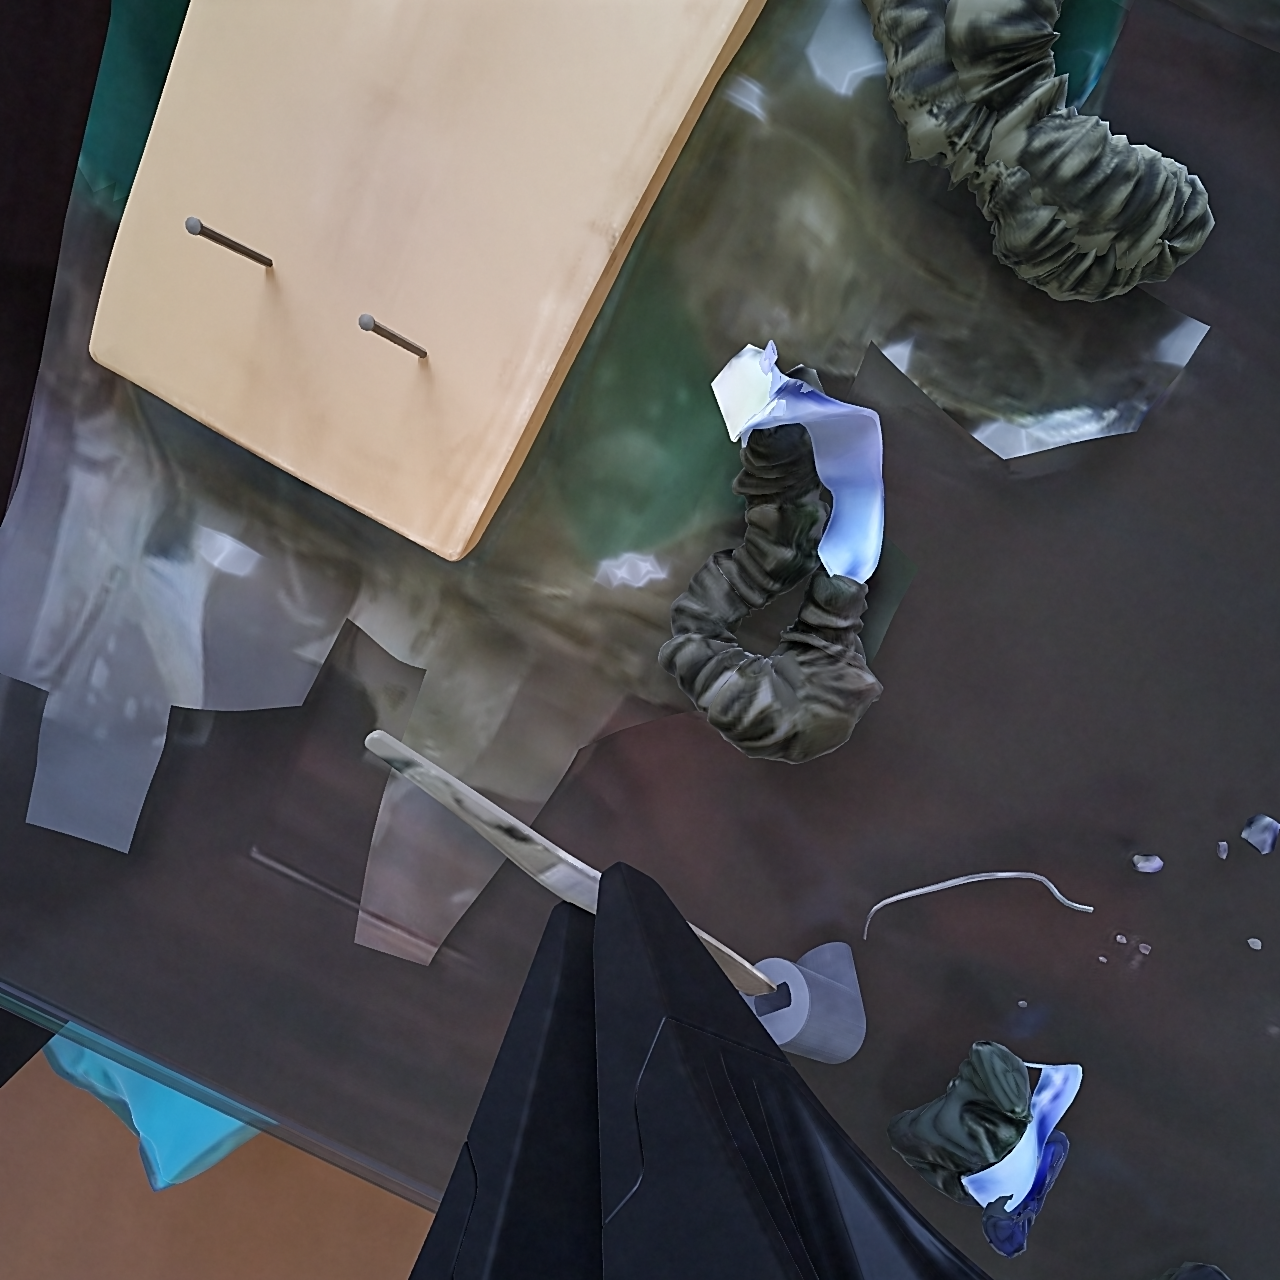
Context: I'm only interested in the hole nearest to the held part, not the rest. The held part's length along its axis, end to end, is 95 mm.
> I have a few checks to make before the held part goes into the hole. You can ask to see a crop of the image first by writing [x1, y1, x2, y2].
[680, 930, 860, 1110]
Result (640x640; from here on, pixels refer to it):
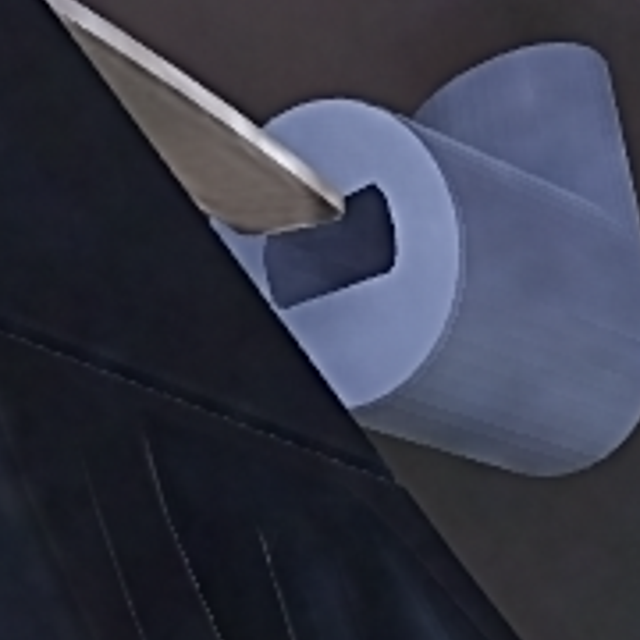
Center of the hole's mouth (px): [329, 250]
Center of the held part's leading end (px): [308, 220]
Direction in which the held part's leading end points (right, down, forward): [0.62, 0.58, 0.53]
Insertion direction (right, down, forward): [0.61, 0.48, 0.63]

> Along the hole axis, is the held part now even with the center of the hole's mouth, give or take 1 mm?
No
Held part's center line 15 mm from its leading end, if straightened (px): [159, 163]
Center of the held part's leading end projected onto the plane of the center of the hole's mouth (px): [419, 262]
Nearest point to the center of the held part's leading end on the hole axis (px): [216, 208]

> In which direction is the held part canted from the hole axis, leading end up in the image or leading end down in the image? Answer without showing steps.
Down

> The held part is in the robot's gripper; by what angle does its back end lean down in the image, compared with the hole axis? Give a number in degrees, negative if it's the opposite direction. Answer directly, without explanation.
-7

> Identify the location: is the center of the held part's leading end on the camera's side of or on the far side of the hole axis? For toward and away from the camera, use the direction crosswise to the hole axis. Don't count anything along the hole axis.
Camera's side

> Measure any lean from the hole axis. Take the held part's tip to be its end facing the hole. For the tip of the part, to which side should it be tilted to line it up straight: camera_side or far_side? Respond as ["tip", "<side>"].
["tip", "far_side"]

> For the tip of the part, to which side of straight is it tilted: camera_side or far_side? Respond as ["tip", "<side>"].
["tip", "camera_side"]
